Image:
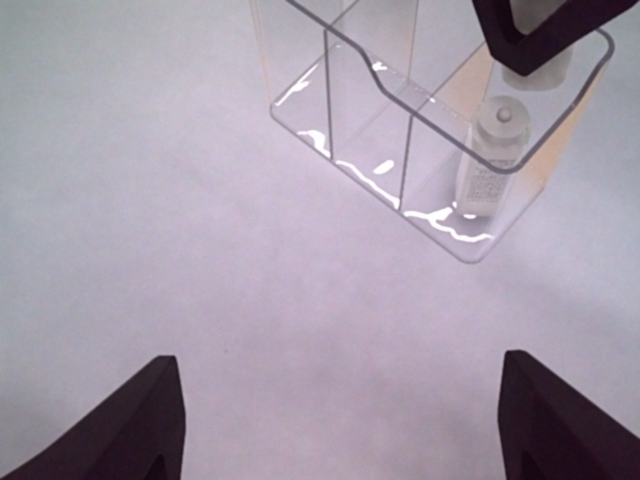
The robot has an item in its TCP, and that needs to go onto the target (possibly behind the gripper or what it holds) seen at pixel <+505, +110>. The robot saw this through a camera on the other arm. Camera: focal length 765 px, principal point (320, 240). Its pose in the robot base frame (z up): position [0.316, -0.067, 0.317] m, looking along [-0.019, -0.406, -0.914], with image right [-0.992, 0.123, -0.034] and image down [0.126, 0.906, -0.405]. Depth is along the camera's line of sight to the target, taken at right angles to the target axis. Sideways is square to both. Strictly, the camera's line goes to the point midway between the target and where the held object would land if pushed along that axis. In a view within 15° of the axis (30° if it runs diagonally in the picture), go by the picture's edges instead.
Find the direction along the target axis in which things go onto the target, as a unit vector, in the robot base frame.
[0.00, 0.00, -1.00]
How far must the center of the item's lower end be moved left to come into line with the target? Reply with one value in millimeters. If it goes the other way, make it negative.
4.0
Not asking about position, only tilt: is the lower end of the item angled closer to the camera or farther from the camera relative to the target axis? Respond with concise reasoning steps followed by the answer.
If it were straight, the item would be seen about 39° from end-on
It's seen about 42° from end-on
Its tail end leans 42 - 39 = 3° farther from the camera, so its lower end points closer to the camera
Answer: Closer
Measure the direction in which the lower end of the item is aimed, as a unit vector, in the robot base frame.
[-0.06, 0.09, -0.99]
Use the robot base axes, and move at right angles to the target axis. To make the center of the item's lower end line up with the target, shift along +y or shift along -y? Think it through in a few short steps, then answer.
Move right ≈ -4.0 mm, along [-0.88, 0.48, 0.00]
Move farther from the camera ≈ -5.8 mm, along [-0.48, -0.88, 0.00]
y: -4.0 × 0.48 + -5.8 × -0.88 = 3.2 mm
Answer: +y
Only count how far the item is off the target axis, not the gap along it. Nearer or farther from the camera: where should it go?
nearer
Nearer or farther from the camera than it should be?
farther
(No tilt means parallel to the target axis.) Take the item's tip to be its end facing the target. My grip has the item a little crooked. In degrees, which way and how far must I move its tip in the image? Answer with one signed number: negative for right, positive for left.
6°
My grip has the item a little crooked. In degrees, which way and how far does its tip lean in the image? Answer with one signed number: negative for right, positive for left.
-6°
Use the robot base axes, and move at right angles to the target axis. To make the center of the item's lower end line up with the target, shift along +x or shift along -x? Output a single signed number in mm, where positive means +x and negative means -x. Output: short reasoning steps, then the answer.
Move right ≈ -4.0 mm, along [-0.88, 0.48, 0.00]
Move farther from the camera ≈ -5.8 mm, along [-0.48, -0.88, 0.00]
x: -4.0 × -0.88 + -5.8 × -0.48 = 6.3 mm
Answer: 6.3
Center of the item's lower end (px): (533, 66)
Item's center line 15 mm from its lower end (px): (539, 35)
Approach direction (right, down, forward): [0.03, 0.40, 0.91]
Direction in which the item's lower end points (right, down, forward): [0.11, 0.48, 0.87]
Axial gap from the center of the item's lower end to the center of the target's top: 21.6 mm
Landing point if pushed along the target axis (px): (520, 101)
